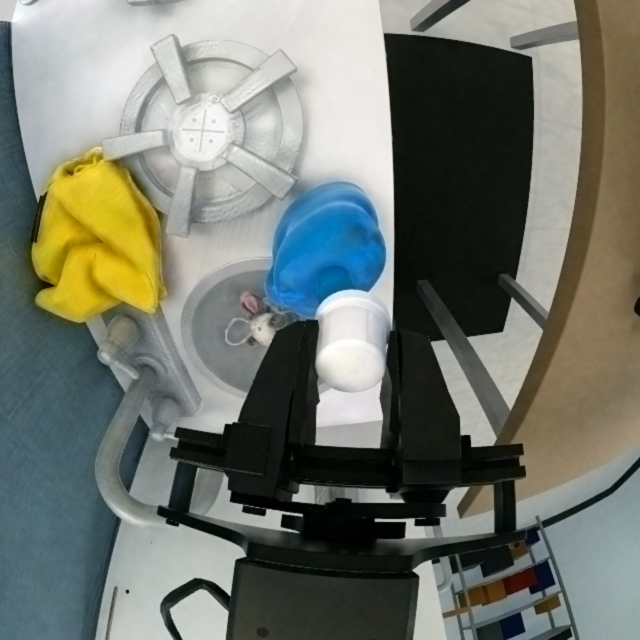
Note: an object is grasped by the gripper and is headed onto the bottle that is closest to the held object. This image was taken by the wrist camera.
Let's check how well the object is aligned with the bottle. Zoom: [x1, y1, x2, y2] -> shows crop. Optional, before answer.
[260, 250, 420, 410]
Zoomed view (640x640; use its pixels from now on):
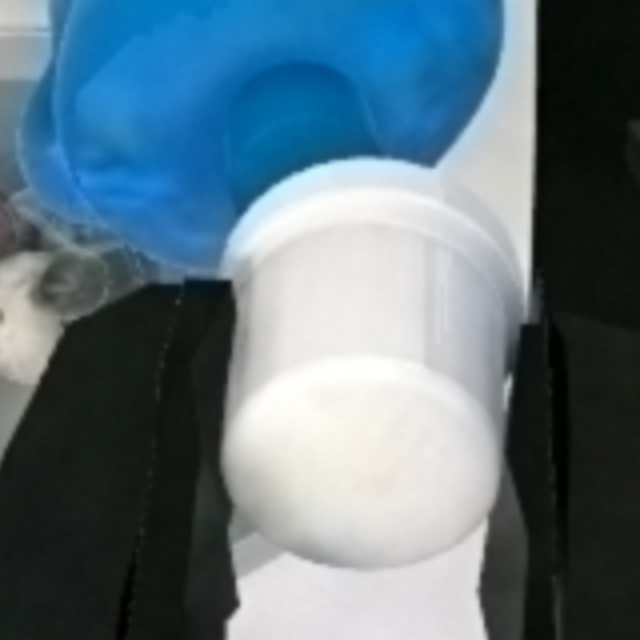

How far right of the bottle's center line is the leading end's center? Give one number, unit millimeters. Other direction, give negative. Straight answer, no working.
3.6

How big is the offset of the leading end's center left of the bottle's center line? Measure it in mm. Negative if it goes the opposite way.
-3.6

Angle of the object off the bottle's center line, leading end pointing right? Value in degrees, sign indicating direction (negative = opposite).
8

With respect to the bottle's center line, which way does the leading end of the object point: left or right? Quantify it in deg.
8 degrees right
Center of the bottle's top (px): [308, 186]
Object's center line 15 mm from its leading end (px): [365, 401]
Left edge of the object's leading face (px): [223, 306]
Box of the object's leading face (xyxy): [220, 155, 522, 406]
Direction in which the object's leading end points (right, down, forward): [0.11, -0.55, 0.83]
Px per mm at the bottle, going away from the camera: 9.0

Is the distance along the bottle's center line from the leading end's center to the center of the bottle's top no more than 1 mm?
No
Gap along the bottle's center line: 19.1 mm
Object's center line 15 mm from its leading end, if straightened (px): [396, 401]
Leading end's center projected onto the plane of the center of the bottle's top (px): [345, 178]
